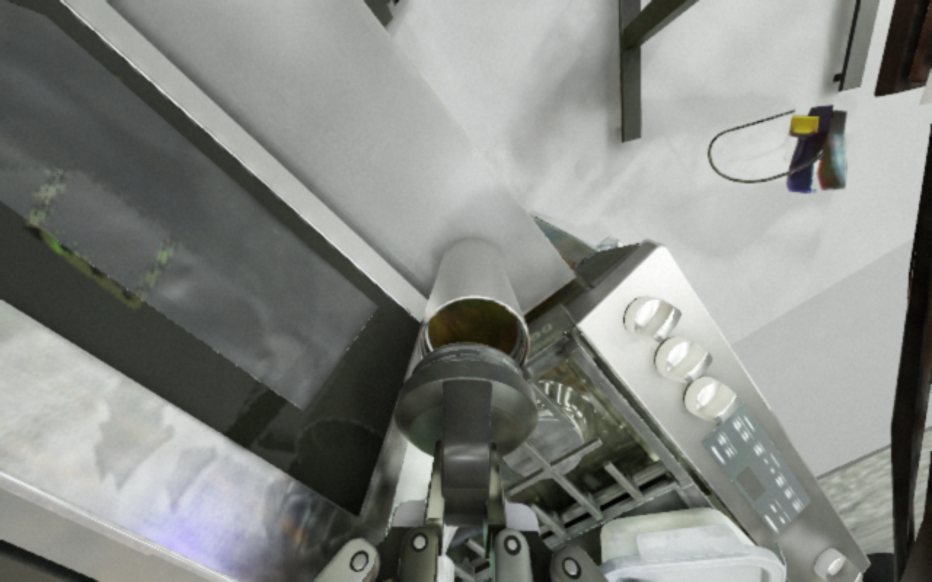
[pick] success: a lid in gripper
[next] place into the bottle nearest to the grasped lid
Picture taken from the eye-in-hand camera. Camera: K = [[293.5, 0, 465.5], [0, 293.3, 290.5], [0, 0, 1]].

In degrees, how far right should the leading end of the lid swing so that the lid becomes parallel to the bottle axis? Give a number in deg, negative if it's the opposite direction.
-1
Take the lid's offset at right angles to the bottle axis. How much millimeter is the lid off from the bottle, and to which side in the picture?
5 mm to the left
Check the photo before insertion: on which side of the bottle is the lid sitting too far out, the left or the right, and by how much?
The left, 5 mm
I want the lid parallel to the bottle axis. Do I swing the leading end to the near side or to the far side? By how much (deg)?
far side, 16 deg
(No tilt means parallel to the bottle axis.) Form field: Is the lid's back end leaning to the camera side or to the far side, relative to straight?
The back end leans 16° to the far side.
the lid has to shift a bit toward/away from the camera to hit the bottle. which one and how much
toward, 8 mm
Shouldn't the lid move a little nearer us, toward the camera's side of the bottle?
Yes
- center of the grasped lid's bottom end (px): (466, 376)
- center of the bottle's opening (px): (473, 348)
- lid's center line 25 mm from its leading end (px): (466, 415)
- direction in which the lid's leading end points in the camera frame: [0.01, -0.59, 0.80]
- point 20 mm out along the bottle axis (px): (474, 366)
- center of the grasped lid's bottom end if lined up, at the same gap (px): (474, 365)
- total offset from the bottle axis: 9 mm
